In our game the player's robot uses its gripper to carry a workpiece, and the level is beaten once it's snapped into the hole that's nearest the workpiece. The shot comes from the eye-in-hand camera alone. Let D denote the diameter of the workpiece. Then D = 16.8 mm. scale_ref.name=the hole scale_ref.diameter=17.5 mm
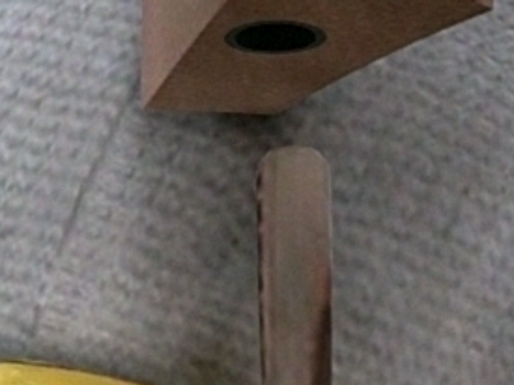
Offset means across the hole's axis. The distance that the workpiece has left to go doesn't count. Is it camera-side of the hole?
No.

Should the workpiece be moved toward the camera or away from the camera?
toward the camera

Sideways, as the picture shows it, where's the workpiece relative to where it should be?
Too far right

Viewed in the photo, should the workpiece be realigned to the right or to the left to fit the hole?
Left

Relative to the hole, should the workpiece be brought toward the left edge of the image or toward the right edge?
It should be brought toward the left edge.

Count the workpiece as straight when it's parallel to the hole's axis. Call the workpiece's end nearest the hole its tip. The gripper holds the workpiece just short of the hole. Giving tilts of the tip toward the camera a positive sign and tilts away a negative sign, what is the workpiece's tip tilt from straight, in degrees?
-5°
